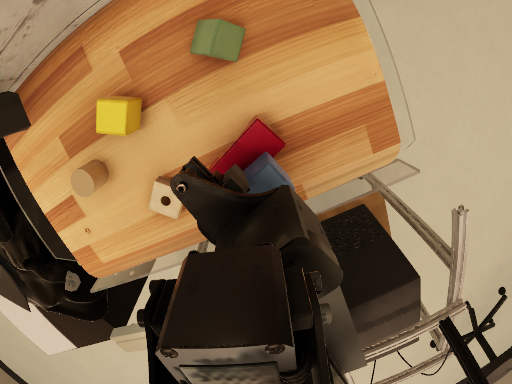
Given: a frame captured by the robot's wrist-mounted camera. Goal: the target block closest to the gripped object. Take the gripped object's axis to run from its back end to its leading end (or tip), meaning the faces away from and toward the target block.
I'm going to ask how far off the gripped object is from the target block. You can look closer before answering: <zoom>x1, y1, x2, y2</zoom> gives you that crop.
<zoom>110, 70, 350, 310</zoom>
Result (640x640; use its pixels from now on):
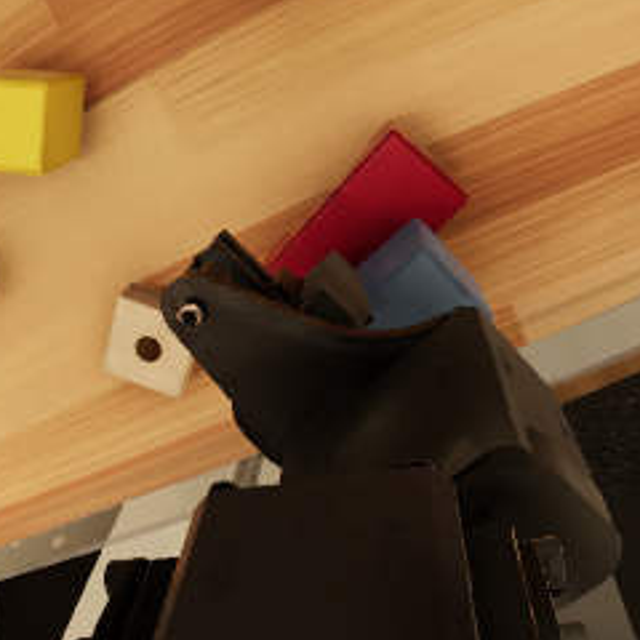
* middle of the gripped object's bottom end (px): (369, 316)
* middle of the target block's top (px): (358, 242)
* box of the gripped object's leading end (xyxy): [264, 214, 479, 407]
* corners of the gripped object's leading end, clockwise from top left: (264, 348), (416, 214), (479, 283), (328, 407)
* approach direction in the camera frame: [-0.01, -0.40, 0.92]
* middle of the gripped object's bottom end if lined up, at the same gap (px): (358, 244)
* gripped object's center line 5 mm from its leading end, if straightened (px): (369, 323)
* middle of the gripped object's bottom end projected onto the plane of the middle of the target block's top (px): (370, 313)

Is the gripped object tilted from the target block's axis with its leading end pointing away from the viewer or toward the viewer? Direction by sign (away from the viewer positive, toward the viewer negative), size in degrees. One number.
0

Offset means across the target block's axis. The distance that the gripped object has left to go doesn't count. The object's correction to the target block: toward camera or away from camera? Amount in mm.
Toward camera, 21.2 mm.

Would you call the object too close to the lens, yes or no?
No

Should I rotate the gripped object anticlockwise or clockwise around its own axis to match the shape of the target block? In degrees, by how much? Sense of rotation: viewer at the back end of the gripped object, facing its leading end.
anticlockwise, 6°
